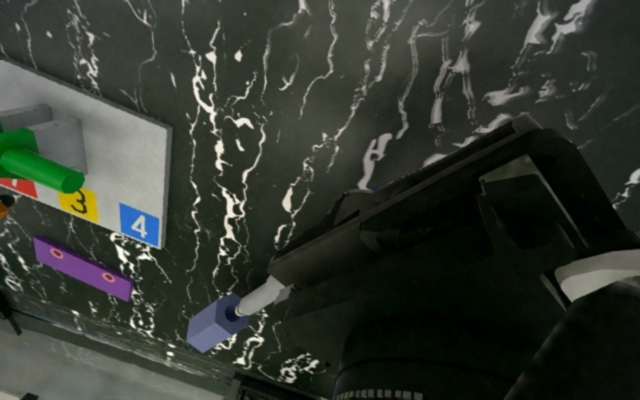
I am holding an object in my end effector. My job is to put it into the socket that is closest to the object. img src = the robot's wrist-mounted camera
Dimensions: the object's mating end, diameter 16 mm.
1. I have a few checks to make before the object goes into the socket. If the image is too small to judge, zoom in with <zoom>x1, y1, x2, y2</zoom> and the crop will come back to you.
<zoom>170, 260, 270, 360</zoom>
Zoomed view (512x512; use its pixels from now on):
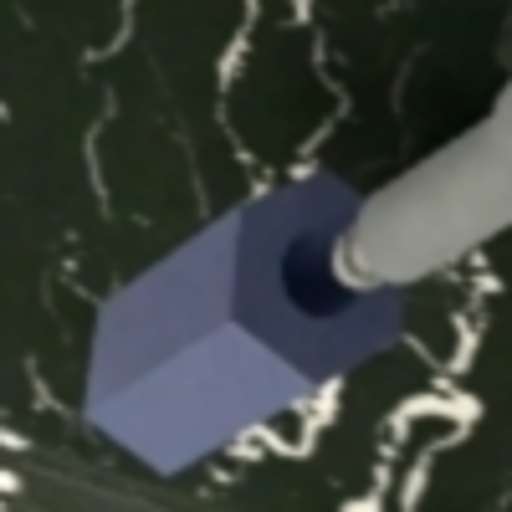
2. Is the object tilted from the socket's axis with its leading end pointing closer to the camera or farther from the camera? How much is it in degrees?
1° farther
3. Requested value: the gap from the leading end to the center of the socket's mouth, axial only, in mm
17.9
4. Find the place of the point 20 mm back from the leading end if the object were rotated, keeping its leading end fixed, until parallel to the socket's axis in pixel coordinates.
[417, 222]
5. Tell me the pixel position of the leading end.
[352, 263]
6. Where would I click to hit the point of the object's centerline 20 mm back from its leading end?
[416, 223]
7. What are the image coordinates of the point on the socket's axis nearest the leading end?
[376, 237]
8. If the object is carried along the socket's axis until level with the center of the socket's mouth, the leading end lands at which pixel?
[298, 298]
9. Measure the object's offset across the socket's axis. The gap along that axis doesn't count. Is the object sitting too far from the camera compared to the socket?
No
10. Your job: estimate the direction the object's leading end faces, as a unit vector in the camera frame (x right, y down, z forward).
[-0.69, 0.54, 0.48]
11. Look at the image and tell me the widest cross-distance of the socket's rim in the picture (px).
92
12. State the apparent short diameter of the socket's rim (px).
79
